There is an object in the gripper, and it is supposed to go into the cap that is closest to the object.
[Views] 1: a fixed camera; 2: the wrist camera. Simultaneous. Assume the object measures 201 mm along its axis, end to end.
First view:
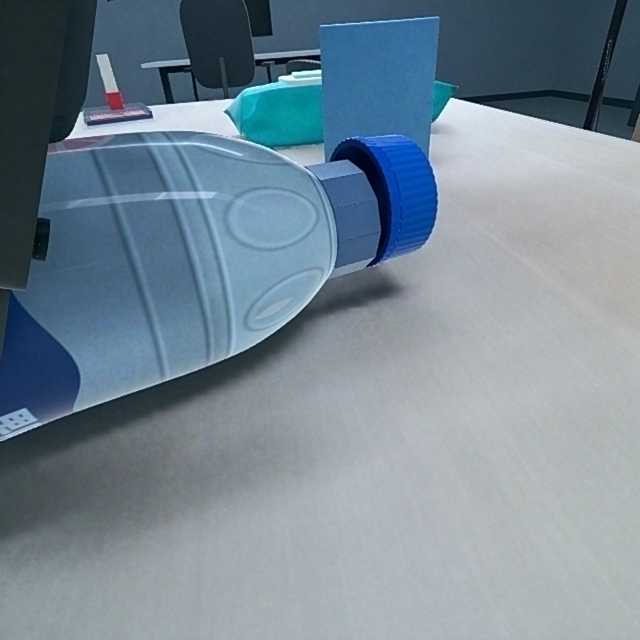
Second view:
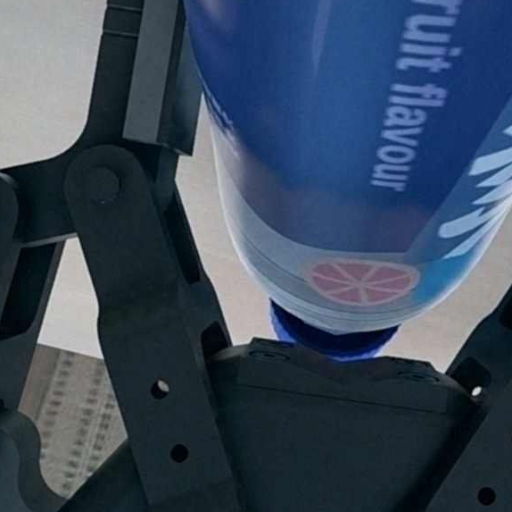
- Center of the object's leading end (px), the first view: (347, 216)
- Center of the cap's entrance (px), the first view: (355, 205)
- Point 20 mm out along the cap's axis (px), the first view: (299, 217)
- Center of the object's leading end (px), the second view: (341, 275)
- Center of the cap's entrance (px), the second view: (339, 288)
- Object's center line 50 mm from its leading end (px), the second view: (357, 196)
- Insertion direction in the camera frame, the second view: [-0.12, 0.48, 0.87]
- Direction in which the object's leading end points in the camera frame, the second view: [-0.06, 0.48, 0.88]
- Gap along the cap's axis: 2.8 mm
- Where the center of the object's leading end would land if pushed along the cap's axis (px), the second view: (340, 278)
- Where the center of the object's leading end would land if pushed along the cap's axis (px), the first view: (355, 214)
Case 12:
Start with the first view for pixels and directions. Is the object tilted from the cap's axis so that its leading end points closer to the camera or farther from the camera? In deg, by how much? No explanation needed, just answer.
Farther, 3°
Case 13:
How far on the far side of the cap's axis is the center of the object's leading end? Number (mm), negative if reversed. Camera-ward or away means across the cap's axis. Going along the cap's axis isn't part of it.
1.0
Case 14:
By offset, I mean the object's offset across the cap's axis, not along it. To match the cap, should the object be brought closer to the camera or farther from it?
Closer
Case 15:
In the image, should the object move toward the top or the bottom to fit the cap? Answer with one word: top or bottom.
top
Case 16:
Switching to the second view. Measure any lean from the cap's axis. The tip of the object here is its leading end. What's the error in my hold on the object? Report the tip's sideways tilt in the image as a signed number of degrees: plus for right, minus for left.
3°
